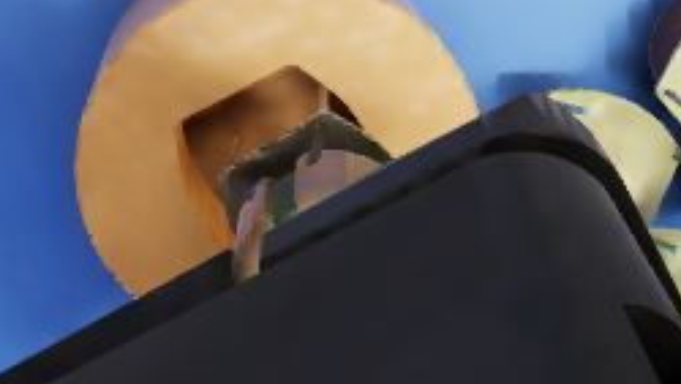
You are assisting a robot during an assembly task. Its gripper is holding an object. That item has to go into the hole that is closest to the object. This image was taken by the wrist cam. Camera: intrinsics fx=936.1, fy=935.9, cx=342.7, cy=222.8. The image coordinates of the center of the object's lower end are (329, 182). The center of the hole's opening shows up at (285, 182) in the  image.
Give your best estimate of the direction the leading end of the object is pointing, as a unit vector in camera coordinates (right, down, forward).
[-0.02, -0.50, 0.87]

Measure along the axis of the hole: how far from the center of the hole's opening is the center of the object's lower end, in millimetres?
1.4 mm

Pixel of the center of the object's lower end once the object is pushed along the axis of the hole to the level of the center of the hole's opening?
(328, 179)

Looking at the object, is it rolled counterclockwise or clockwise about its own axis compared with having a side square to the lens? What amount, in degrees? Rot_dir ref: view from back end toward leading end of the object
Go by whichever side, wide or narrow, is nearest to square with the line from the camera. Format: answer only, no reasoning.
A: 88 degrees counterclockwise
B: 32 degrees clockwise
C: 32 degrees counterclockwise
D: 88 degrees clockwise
C

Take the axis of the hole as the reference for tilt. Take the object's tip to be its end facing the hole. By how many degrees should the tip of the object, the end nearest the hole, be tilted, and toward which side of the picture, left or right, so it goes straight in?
6° to the left

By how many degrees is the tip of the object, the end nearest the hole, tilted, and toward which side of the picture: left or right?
6° to the right
